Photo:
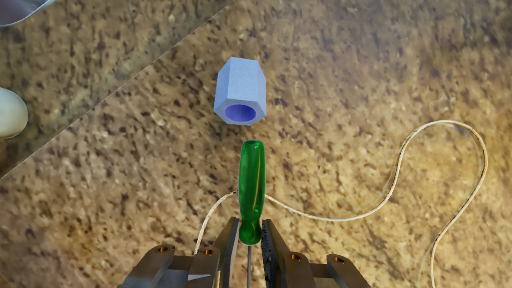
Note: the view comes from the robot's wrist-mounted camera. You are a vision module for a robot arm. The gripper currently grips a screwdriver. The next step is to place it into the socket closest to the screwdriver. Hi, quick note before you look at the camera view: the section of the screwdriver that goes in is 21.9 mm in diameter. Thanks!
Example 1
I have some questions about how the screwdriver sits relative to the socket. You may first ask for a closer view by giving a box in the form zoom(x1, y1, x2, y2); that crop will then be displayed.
zoom(170, 90, 330, 250)
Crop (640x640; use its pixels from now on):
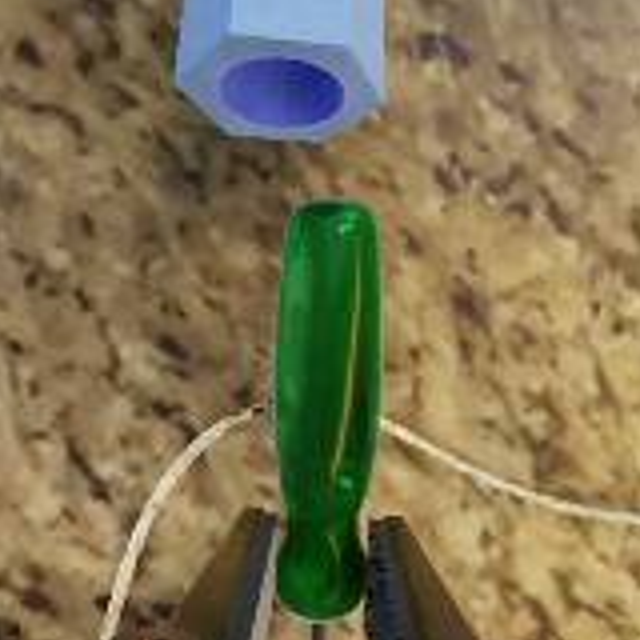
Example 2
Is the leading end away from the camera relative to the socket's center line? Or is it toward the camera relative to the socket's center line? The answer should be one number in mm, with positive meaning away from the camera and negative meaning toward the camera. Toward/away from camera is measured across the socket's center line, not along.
15.9
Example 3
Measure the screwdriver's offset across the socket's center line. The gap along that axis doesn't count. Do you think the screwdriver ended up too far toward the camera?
No
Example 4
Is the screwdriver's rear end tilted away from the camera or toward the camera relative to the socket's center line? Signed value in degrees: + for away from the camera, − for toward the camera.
27.4
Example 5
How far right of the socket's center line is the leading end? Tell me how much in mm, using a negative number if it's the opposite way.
11.0
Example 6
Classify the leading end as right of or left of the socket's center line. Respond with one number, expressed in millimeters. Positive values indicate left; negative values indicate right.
-11.0
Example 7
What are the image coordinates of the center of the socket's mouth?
(281, 95)
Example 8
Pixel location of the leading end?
(333, 200)
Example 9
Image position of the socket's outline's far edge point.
(283, 127)
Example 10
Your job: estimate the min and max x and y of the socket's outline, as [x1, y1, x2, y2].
[218, 57, 344, 127]
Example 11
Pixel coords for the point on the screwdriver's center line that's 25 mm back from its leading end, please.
(329, 319)
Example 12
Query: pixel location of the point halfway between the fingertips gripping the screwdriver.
(320, 569)
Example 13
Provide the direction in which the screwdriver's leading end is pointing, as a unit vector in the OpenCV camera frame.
[0.03, -1.00, -0.08]
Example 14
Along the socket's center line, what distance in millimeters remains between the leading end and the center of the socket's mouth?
14.5 mm
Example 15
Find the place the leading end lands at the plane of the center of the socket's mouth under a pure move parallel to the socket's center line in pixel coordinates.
(334, 138)
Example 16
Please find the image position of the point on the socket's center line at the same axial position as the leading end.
(278, 162)
